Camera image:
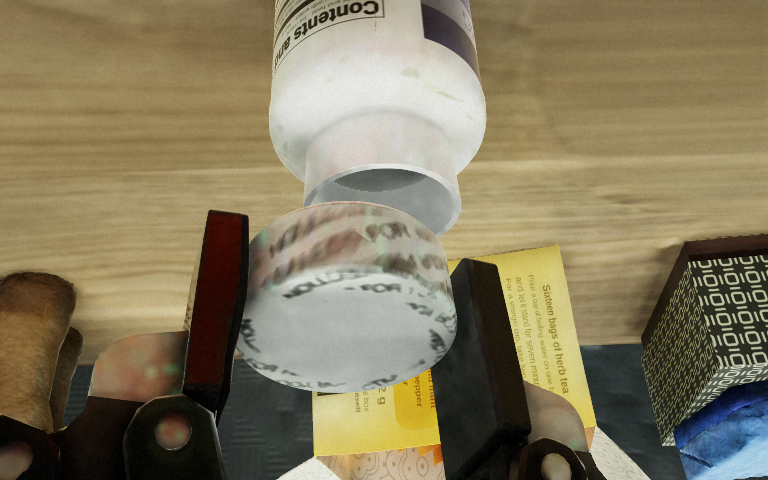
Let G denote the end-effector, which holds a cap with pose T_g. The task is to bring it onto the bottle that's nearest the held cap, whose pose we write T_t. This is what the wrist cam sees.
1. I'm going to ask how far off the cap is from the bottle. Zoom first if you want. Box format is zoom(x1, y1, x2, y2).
zoom(120, 20, 570, 470)
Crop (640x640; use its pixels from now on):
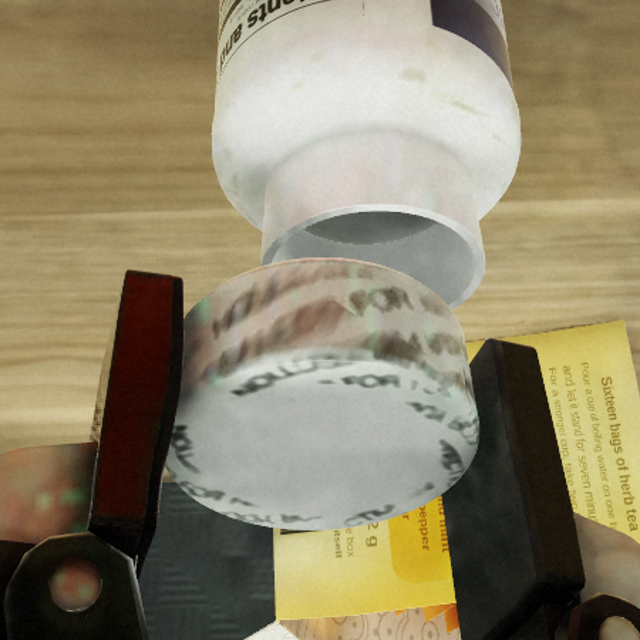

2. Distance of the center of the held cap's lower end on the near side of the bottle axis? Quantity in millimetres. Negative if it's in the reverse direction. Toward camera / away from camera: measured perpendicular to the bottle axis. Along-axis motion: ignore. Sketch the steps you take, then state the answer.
Leading end at (320, 350), bottle at (372, 274)
Gap along the axis ≈ 10.5 mm
Pushed straight on, it lands at (319, 285)
Its miss has a component of 8.6 px to the far side
Scale that way ≈ 4.01 px/mm
Offset = 8.6 / 4.01 = 2.1 mm
Answer: -2.1

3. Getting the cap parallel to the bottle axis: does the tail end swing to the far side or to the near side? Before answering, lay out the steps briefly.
Leading end at (320, 350)
10 mm back along its center line: (322, 411)
If it were straight, that would be at (321, 417)
The difference has a component of 5.3 px to the near side
At about 3.5 px/mm, that's 5.3 / 3.5 = 1.5 mm
Its tail end leans asin(1.5 / 10) = 9° that way, so its leading end points to the far side
Answer: Far side

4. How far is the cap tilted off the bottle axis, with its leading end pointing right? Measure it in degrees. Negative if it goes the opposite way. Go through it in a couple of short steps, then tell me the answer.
Leading end at (320, 350)
10 mm back along its center line: (322, 411)
If it were straight, that would be at (321, 417)
The difference has a component of 1.0 px right
At about 7.78 px/mm, that's 1.0 / 7.78 = 0.1 mm
Its tail end leans asin(0.1 / 10) = 1° that way, so its leading end points left
Answer: -1

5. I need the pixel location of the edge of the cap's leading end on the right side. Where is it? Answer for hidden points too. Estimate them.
(463, 343)

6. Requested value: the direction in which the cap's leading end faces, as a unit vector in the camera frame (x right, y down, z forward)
[-0.06, -0.76, 0.65]

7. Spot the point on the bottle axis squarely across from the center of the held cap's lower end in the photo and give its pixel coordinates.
(376, 340)
